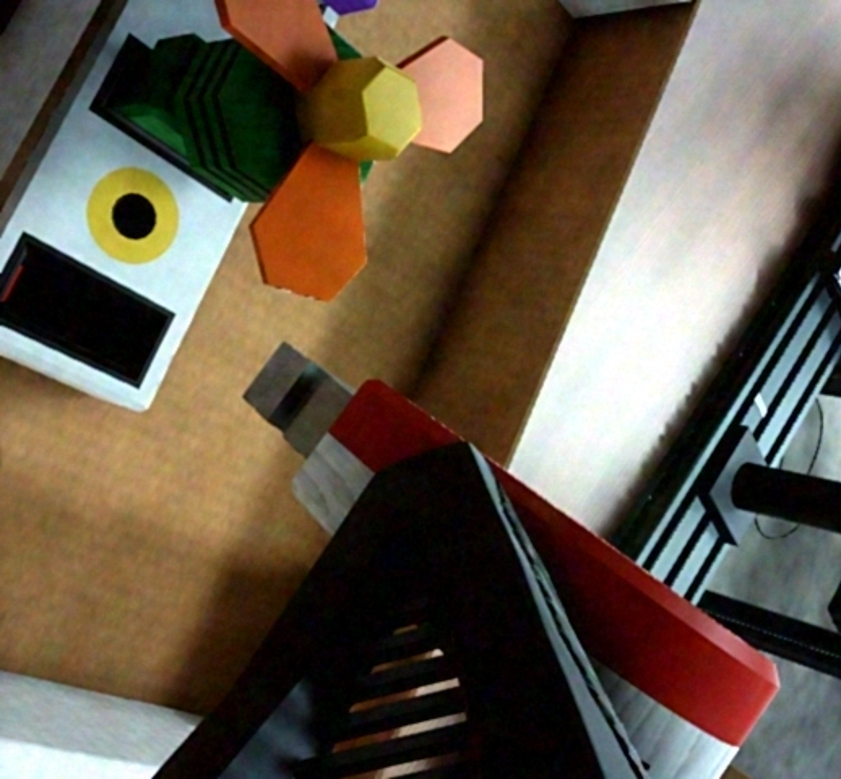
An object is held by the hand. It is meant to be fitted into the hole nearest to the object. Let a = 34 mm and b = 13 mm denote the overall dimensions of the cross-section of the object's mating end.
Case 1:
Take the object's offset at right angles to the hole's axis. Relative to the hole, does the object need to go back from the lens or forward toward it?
Forward toward the lens, 13 mm.
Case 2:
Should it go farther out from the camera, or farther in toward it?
Farther in toward the camera, 13 mm.
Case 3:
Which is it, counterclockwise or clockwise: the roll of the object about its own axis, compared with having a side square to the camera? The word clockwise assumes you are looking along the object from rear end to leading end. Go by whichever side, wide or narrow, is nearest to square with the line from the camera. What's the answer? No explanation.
Counterclockwise
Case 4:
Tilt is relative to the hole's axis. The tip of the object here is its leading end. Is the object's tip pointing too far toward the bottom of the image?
No
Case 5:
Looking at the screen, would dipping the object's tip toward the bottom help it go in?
Yes
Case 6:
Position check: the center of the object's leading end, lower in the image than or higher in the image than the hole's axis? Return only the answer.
Lower
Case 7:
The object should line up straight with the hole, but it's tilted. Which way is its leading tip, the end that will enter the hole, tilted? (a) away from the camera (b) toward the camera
a
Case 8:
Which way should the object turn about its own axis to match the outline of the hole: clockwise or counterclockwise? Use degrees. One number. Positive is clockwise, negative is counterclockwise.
-4.4
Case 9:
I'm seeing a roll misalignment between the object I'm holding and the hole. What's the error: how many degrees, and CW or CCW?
4.4° CW
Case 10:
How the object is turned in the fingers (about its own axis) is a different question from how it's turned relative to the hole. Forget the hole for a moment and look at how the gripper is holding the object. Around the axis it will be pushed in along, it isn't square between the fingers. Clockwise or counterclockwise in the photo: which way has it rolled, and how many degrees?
counterclockwise, 11.9 degrees
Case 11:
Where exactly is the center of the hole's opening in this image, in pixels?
[84, 314]
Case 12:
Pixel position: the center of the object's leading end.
[323, 407]
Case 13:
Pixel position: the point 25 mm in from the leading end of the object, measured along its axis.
[383, 458]
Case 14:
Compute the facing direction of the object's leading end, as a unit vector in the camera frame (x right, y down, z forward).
[-0.57, -0.34, 0.75]
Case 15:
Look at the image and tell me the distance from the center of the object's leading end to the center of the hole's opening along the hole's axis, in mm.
86
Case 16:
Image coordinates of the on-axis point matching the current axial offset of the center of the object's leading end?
[278, 355]
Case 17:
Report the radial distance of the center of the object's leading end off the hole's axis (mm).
15
